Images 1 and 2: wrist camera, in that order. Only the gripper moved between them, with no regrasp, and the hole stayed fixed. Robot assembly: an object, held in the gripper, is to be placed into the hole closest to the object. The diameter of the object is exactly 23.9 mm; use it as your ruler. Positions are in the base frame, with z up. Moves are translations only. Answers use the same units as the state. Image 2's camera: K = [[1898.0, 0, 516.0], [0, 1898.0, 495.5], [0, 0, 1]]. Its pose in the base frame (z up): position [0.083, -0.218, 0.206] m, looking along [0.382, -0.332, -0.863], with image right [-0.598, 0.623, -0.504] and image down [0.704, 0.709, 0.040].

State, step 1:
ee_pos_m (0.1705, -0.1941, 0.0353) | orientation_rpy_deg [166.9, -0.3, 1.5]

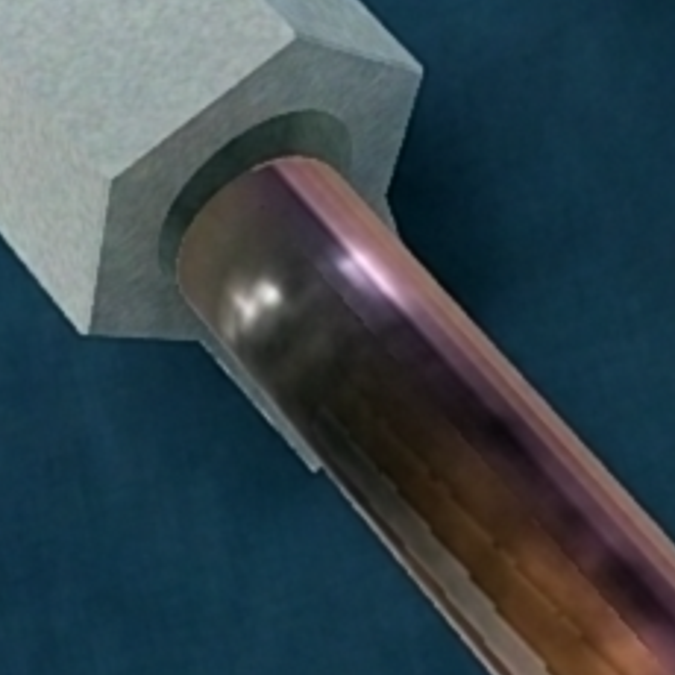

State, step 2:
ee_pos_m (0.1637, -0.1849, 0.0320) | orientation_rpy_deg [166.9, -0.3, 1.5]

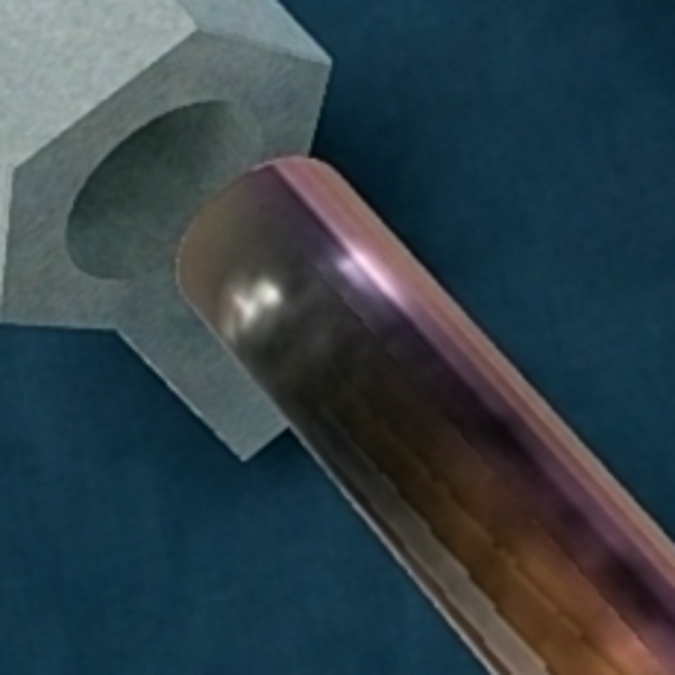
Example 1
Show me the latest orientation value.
[166.9, -0.3, 1.5]

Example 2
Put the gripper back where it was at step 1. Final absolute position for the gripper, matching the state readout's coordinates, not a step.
(0.1705, -0.1941, 0.0353)
